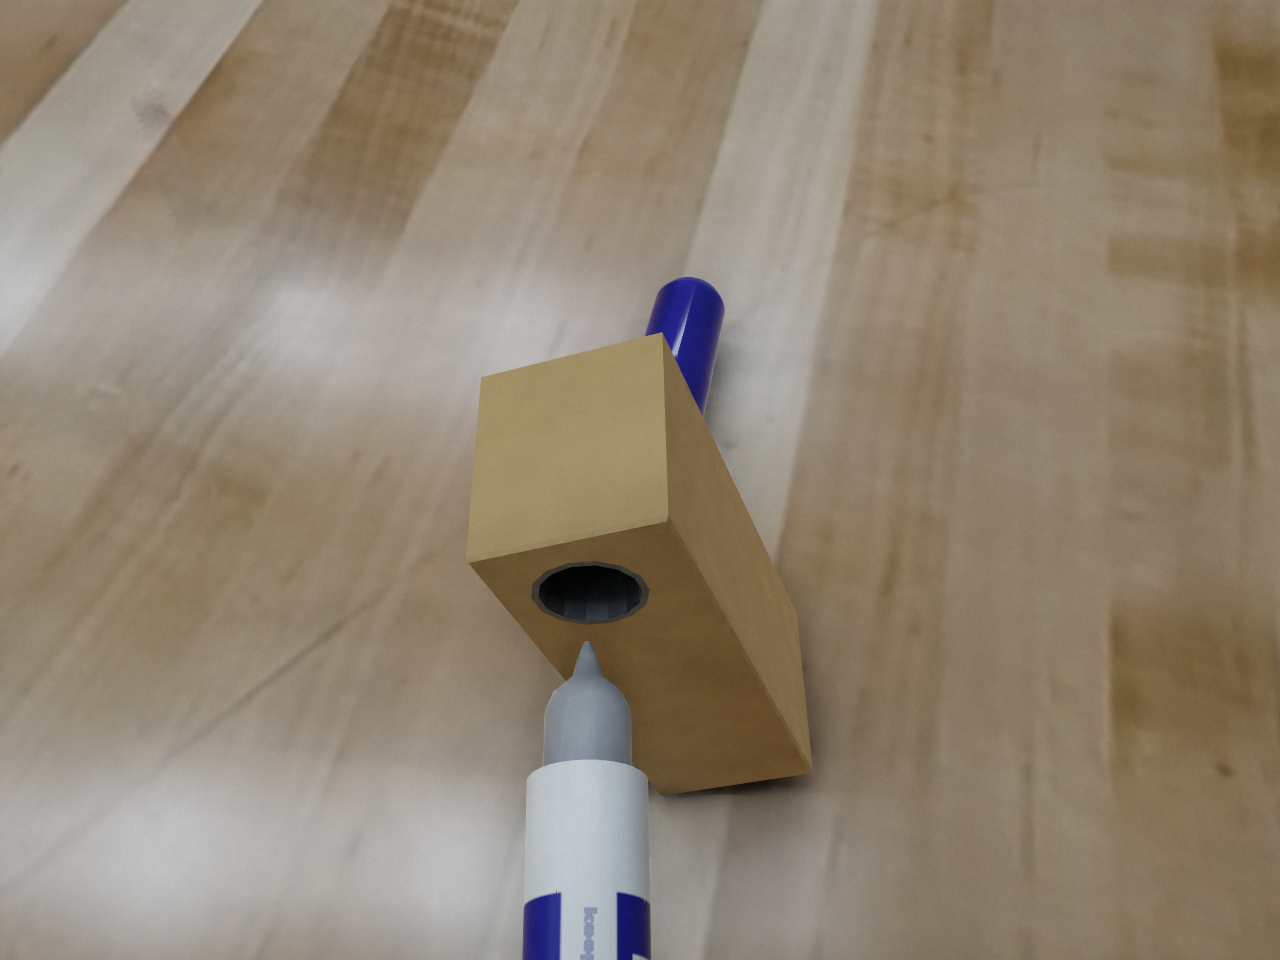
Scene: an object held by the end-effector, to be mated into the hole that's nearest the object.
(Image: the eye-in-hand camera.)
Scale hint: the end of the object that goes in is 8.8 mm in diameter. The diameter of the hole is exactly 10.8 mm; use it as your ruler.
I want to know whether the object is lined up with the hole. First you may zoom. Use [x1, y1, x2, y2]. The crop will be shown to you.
[340, 460, 830, 950]
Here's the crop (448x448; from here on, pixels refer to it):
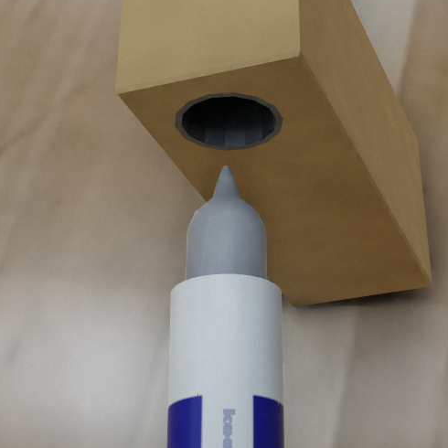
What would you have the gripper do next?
Tilt the object's rear end 4° nearer to the camera, pivoting on its leading end. Shift the object 3.4 mm nearer to the camera. Then guide it straight in.
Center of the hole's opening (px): (228, 122)
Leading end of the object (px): (226, 167)
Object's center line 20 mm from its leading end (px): (225, 341)
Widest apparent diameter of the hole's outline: 94 px
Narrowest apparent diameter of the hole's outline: 50 px
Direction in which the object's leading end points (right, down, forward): [-0.02, -0.84, 0.55]
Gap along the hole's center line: 3.8 mm
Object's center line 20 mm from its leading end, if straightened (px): (223, 337)
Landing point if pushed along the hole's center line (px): (226, 138)
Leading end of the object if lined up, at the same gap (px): (228, 151)
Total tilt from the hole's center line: 4°
